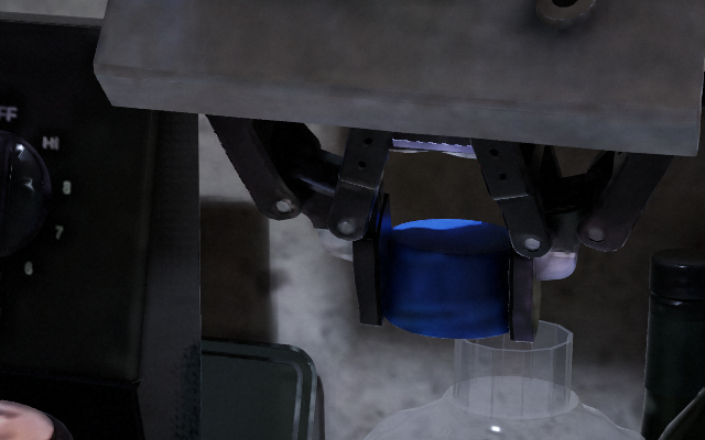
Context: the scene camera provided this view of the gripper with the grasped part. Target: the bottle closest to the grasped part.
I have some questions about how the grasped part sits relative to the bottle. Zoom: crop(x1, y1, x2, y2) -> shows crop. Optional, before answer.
crop(270, 80, 630, 440)
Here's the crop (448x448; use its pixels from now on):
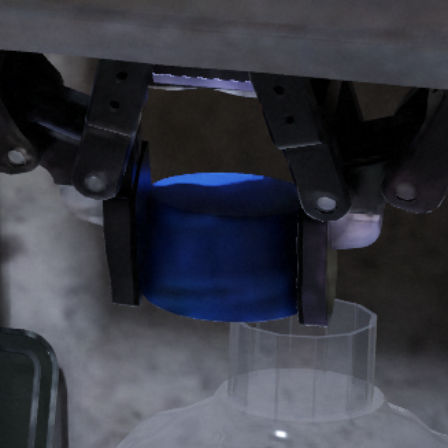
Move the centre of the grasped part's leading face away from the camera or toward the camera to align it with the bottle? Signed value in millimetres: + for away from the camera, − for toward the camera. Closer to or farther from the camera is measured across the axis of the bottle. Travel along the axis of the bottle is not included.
+4.5
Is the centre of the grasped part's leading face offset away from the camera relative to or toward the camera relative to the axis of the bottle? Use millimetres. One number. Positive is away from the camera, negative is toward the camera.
-4.5
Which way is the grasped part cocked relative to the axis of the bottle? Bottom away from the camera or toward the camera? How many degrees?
1° away
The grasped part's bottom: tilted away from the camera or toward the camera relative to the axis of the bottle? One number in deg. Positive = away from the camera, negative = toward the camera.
+1
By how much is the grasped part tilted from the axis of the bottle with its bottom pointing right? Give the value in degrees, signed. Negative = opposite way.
-1
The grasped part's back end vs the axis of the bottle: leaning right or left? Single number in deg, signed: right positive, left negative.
+1
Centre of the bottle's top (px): (303, 315)
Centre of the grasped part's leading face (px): (227, 297)
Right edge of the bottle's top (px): (378, 318)
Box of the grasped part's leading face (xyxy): [142, 272, 312, 324]
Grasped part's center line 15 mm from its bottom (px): (230, 238)
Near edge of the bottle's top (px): (304, 337)
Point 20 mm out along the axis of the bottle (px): (306, 237)
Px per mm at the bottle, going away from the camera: 1.2
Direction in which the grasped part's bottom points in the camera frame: [-0.03, 0.97, 0.26]
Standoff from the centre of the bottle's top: 5.3 mm
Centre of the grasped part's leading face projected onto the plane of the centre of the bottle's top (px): (226, 318)
